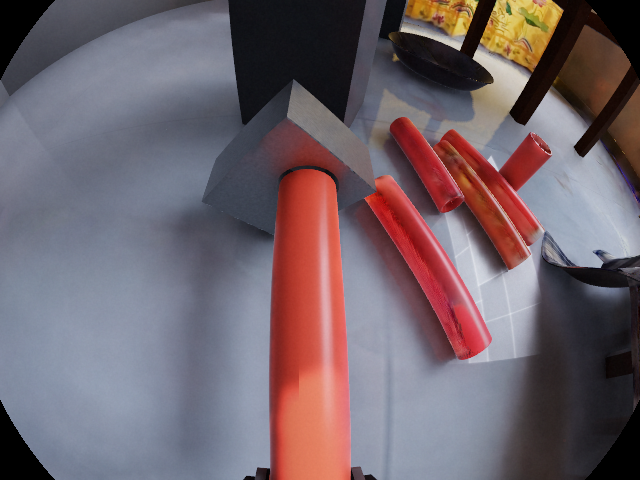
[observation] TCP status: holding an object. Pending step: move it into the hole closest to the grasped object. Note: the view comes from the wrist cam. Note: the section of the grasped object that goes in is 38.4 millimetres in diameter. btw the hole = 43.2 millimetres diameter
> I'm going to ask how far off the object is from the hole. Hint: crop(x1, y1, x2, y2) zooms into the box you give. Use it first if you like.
crop(180, 120, 490, 430)
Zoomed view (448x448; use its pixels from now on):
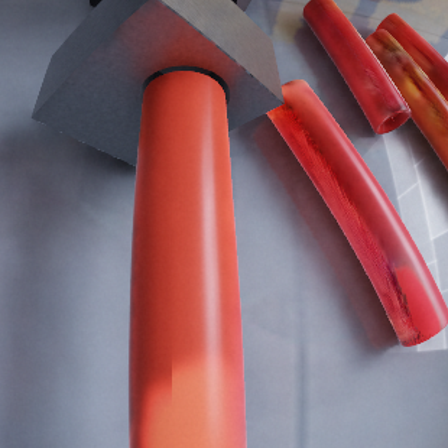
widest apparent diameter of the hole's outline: 91 px
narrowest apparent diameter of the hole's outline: 58 px
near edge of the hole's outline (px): (185, 64)
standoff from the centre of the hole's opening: 3.3 mm
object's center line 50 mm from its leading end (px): (182, 196)
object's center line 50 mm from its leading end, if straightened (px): (182, 197)
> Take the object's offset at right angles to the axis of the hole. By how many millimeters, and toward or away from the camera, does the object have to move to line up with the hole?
2.8 mm away from the camera.
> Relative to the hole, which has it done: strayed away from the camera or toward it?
toward
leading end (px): (184, 98)
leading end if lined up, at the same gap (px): (184, 102)
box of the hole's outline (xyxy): [139, 65, 230, 123]
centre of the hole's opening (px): (184, 97)
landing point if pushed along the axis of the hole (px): (184, 93)
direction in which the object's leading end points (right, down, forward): [-0.01, -0.87, 0.49]
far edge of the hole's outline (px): (184, 123)
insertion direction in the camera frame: [-0.01, -0.88, 0.47]
